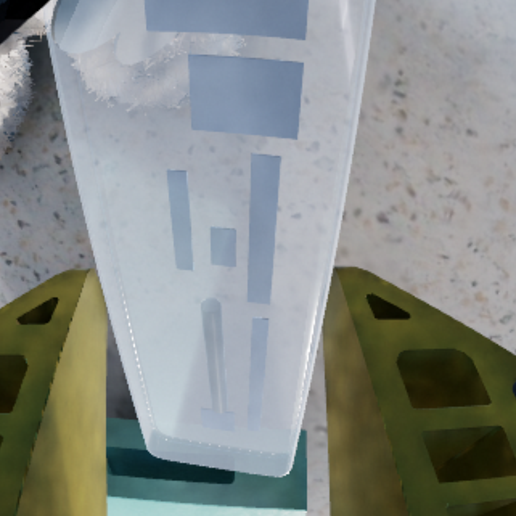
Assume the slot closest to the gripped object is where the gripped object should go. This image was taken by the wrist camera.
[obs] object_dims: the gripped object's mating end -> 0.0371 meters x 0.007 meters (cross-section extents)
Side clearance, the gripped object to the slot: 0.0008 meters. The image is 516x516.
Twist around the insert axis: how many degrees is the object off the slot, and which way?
6°, clockwise
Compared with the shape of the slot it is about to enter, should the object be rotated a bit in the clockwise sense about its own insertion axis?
No
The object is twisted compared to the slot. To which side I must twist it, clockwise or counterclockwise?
Counterclockwise
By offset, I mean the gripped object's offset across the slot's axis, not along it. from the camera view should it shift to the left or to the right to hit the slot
to the left
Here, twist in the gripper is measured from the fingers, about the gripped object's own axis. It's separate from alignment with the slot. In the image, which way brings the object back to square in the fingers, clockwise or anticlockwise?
anticlockwise
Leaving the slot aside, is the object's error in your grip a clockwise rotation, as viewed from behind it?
Yes
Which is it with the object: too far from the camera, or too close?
Too close to the camera, 4 mm.
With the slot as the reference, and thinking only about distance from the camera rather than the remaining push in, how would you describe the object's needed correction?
Further from the camera
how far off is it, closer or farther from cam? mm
closer, 4 mm
